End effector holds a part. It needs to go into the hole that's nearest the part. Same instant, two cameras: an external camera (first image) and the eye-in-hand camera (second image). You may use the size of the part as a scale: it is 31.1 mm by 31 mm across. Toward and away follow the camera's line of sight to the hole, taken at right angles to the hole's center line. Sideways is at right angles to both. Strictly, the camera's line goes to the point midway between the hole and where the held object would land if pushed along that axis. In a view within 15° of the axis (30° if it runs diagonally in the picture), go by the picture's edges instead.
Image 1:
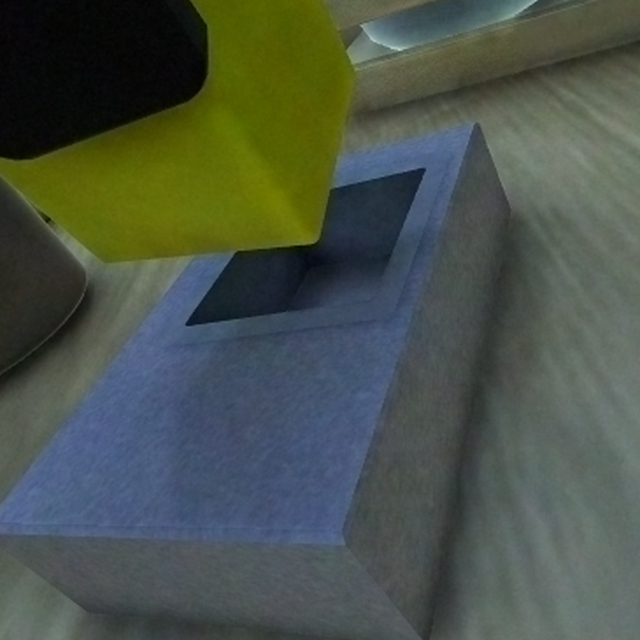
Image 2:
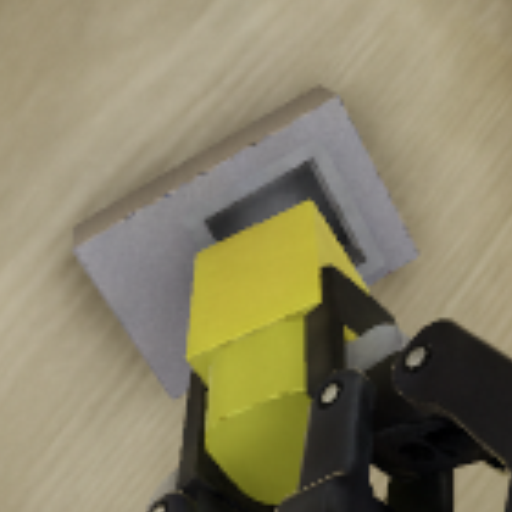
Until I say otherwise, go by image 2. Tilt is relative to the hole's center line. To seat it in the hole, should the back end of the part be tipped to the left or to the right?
right
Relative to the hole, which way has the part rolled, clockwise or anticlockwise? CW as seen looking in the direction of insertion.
anticlockwise
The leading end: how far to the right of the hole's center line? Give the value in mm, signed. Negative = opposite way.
-4.8
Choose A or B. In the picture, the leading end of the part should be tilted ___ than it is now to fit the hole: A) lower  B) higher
A
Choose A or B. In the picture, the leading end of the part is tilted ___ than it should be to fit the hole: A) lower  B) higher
B
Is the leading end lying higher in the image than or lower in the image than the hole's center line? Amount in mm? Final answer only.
2.1 mm lower
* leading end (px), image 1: x=235, y=161
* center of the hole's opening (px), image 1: x=312, y=242
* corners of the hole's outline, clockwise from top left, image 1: x=270, y=202, x=426, y=166, x=373, y=299, x=182, y=326
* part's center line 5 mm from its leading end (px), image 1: x=217, y=135
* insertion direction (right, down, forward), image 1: [0.37, 0.78, 0.51]
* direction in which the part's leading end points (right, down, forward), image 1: [0.27, 0.59, 0.76]
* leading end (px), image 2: x=283, y=274
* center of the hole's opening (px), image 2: x=286, y=241
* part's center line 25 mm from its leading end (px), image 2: x=286, y=341
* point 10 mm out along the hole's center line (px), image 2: x=295, y=253
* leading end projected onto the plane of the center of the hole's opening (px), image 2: x=268, y=250
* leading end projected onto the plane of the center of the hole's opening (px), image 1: x=298, y=263
